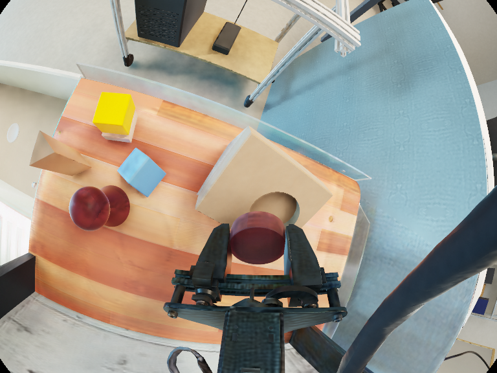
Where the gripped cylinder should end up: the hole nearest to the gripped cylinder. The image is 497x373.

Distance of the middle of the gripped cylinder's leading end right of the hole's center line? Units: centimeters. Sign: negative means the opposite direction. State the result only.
-1.54
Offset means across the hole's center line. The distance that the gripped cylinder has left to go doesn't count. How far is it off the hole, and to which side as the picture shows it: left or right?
15.4 mm to the left
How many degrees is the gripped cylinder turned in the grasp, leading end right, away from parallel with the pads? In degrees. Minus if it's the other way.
-0.3
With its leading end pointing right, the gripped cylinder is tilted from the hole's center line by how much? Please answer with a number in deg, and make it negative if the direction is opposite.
7.8
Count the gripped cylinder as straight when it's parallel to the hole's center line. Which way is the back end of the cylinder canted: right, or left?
It's canted left.
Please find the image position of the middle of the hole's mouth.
(274, 214)
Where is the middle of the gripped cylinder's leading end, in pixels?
(258, 231)
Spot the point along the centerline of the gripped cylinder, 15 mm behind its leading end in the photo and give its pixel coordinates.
(257, 246)
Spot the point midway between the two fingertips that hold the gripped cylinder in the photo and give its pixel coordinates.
(258, 235)
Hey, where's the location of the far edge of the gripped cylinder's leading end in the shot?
(263, 248)
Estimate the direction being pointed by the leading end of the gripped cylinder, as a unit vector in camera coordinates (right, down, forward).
[0.05, -0.53, 0.84]
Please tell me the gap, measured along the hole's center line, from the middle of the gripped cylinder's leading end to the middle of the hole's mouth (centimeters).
1.68 cm
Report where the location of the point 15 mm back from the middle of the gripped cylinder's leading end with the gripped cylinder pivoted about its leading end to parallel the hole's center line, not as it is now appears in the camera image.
(260, 245)
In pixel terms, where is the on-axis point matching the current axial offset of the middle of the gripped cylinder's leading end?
(278, 227)
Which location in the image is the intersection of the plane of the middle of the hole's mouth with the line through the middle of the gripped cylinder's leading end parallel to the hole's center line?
(256, 218)
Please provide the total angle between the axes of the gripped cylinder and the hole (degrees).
8.3°
